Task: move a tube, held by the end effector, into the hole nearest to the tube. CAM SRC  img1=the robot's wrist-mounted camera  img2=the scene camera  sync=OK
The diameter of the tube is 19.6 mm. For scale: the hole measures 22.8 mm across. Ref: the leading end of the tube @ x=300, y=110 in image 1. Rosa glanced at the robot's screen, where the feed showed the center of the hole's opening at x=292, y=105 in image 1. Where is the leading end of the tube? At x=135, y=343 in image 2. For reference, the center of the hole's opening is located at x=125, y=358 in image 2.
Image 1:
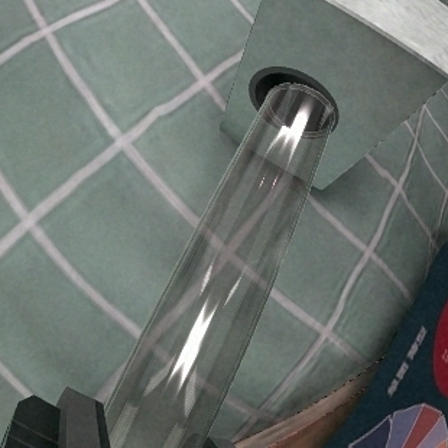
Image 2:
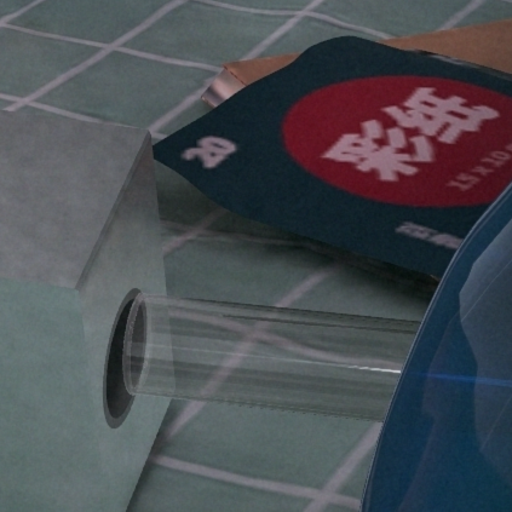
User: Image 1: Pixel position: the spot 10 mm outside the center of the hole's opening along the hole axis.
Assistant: x=276, y=132

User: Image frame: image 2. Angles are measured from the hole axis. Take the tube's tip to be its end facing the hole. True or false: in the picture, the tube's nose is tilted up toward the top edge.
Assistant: False

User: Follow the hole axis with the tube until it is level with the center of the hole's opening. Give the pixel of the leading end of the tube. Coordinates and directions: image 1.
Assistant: x=302, y=106

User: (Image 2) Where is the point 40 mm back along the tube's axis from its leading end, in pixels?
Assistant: x=346, y=366

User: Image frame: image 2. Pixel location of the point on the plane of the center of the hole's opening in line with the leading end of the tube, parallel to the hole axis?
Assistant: x=128, y=342

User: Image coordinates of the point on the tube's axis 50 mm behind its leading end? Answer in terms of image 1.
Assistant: x=217, y=291

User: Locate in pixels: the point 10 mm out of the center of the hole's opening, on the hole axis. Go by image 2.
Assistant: x=176, y=367

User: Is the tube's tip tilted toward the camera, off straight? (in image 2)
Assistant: Yes.
